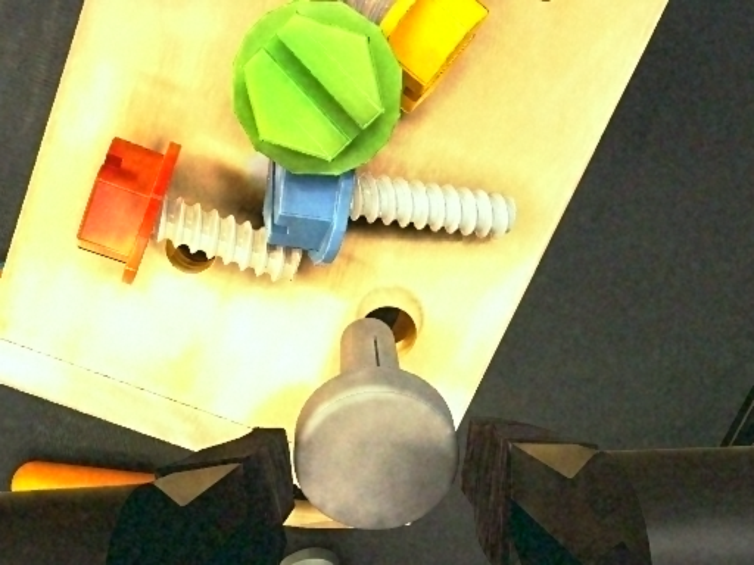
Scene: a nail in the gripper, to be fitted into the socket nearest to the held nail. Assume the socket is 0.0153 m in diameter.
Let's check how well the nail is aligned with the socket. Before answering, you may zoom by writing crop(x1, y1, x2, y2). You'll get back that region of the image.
crop(260, 270, 430, 440)
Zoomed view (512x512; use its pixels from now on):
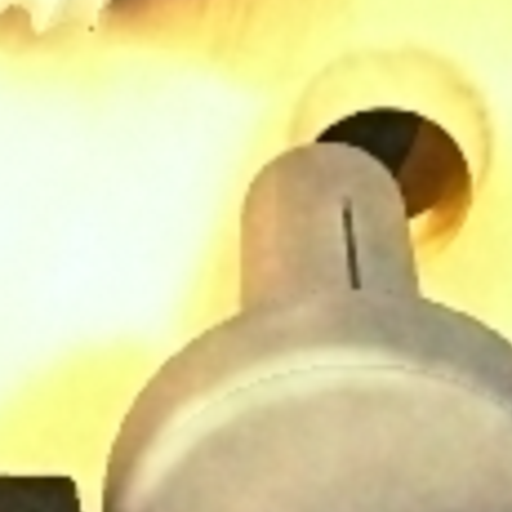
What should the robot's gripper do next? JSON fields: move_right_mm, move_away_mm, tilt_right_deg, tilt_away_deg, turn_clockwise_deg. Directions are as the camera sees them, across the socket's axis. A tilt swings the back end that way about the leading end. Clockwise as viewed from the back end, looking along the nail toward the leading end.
{"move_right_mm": 5.4, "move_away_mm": -0.3, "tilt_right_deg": 0, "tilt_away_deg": -5, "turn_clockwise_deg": 0}
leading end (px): (322, 215)
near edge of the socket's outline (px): (375, 107)
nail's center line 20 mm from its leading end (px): (331, 326)
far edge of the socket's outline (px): (391, 274)
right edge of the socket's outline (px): (472, 182)
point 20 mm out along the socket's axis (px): (396, 280)
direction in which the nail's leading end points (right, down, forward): [-0.05, -0.36, 0.93]
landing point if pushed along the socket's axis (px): (321, 201)
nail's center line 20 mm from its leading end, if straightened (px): (328, 307)
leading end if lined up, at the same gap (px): (385, 205)
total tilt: 5 degrees
